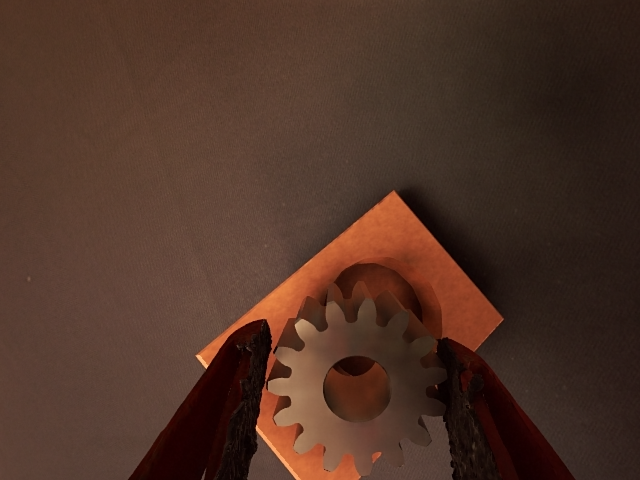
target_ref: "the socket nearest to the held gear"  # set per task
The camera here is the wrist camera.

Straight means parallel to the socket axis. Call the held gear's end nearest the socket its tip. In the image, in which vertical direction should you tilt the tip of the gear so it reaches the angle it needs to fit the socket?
Down

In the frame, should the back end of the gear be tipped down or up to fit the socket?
up

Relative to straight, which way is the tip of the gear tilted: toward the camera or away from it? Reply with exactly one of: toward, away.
away

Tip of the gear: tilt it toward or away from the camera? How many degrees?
Toward, 11°

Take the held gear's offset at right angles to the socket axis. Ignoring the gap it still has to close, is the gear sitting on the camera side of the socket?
Yes

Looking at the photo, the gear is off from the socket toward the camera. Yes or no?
Yes
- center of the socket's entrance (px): x=384, y=319
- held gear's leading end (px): x=351, y=350
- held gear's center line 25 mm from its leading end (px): x=357, y=389
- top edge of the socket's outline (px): x=389, y=257
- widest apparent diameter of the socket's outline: 130 px
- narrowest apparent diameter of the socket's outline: 119 px
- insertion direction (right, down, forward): [-0.19, 0.20, 0.96]
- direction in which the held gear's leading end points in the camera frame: [0.04, -0.06, 1.00]
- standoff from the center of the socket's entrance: 11 mm
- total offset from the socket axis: 17 mm
